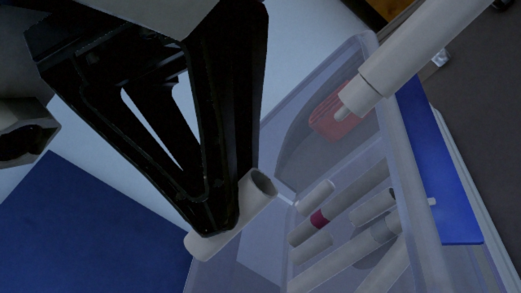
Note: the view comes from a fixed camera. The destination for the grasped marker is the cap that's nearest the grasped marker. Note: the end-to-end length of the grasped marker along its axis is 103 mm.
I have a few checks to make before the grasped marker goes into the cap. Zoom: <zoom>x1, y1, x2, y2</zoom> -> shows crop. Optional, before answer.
<zoom>240, 10, 470, 240</zoom>
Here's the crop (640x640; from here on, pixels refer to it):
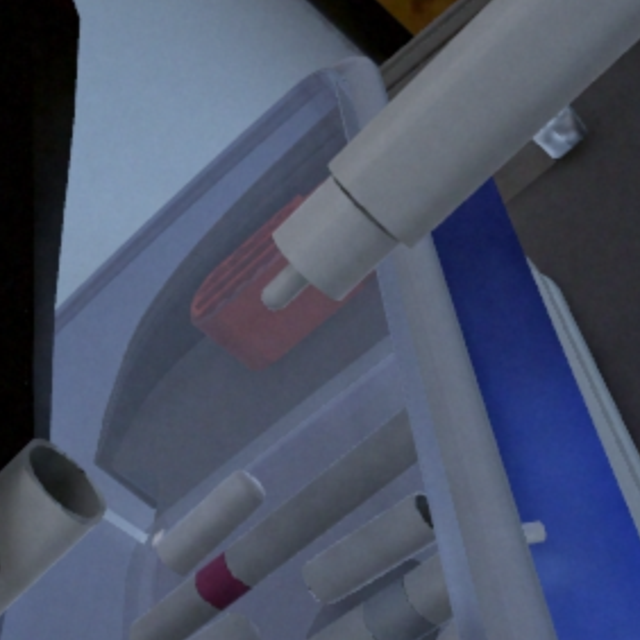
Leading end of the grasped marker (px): (265, 305)
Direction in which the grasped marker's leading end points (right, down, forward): [-0.64, 0.66, 0.39]

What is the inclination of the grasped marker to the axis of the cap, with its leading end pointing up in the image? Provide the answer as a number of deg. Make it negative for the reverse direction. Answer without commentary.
0
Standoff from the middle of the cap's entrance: 31.8 mm
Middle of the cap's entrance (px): (64, 481)
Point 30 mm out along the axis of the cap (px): (242, 308)
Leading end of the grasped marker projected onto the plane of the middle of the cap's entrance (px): (77, 487)

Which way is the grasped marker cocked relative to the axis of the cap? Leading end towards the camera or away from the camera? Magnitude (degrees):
Away, 1°
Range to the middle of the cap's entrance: 14.4 cm
